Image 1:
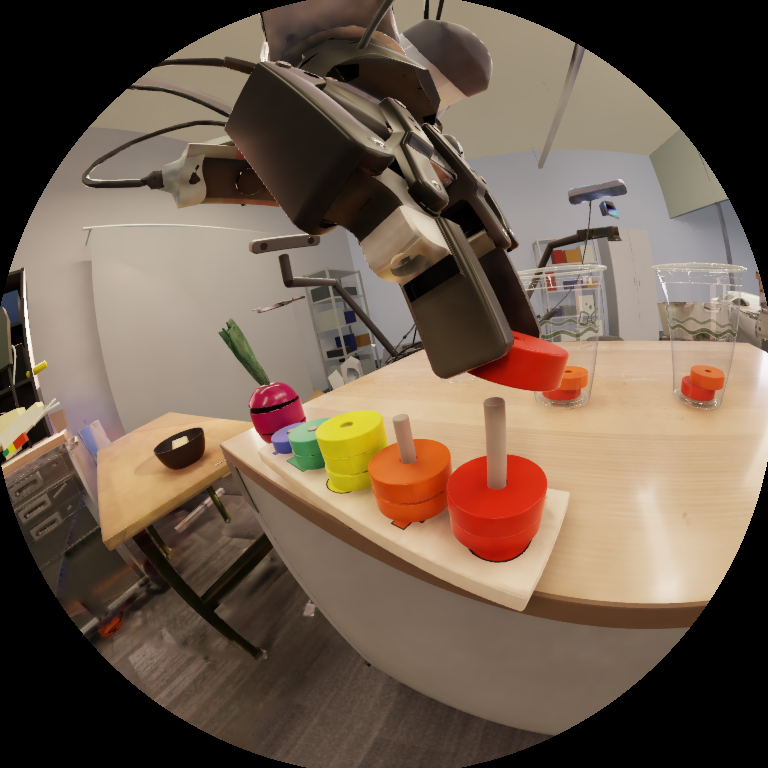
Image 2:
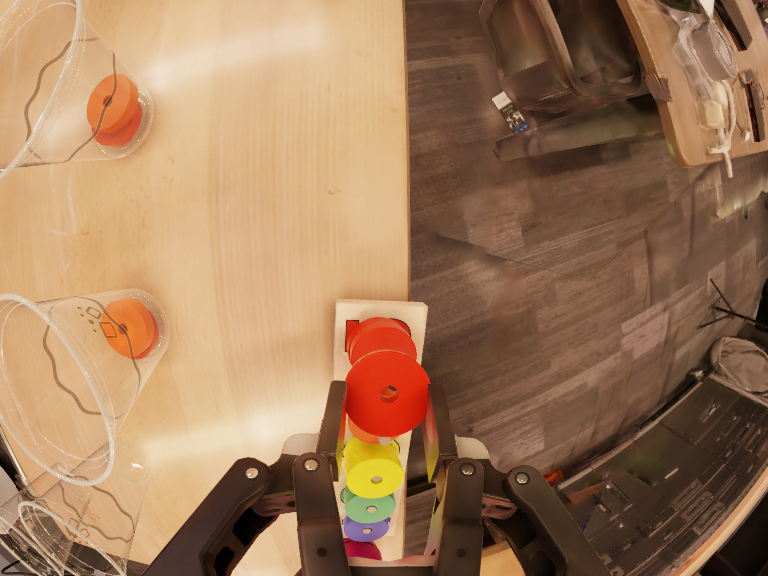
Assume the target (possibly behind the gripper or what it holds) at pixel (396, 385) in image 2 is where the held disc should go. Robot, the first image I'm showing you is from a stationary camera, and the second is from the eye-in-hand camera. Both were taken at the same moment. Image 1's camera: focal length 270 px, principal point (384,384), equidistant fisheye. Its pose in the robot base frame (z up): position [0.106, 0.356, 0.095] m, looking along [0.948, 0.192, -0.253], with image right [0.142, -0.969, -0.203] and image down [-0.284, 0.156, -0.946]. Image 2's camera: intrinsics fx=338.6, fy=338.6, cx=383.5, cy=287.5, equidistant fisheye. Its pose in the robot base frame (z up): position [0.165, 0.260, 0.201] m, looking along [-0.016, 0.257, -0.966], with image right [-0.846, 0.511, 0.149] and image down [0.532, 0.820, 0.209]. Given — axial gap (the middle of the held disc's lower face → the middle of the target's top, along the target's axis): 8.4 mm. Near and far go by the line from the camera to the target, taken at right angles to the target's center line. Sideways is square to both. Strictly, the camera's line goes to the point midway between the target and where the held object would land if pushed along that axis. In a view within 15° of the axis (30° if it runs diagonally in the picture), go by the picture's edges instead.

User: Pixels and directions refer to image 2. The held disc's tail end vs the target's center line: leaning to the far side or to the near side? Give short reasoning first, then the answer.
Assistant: If it were straight, the held disc would be seen about 31° from end-on
It's seen about 12° from end-on
Its tail end leans 31 - 12 = 19° to the near side, so its leading end points to the far side
=> near side
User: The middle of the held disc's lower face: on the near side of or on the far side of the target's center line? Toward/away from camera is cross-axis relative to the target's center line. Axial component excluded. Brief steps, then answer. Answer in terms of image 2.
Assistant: Image 2: leading end at (386,390), target at (396,385)
Image 1: leading end at (504,368), target at (494,400)
Let g be the gap along the axis, d the offset away from image 2's camera, and s the offset to the right in image 2
s ≈ -4.9 mm
In image 2 it looks 0.7 mm out along the axis: 0.51 g + 0.86 d + 0.03 s = 0.7
In image 1 it looks 9.6 mm out along the axis: 0.93 g + 0.01 d - 0.37 s = 9.6
Solving: g = 8.4 mm, d = -4.0 mm
=> near side
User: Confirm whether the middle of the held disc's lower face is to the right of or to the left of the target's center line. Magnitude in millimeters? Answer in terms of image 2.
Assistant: 4.9 mm left
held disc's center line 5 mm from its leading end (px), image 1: (507,352)
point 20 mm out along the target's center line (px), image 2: (404,407)
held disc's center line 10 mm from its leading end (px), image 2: (387,395)
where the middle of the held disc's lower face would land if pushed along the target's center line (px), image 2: (383,381)
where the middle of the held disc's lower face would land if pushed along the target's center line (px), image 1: (506,393)
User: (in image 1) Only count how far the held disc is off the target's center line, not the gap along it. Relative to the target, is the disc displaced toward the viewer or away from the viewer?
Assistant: Away from the viewer
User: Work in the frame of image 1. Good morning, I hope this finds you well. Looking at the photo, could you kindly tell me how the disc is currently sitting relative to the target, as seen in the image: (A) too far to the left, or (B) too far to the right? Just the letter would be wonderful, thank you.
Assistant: B
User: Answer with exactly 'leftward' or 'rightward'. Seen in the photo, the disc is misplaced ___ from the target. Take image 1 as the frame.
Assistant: rightward
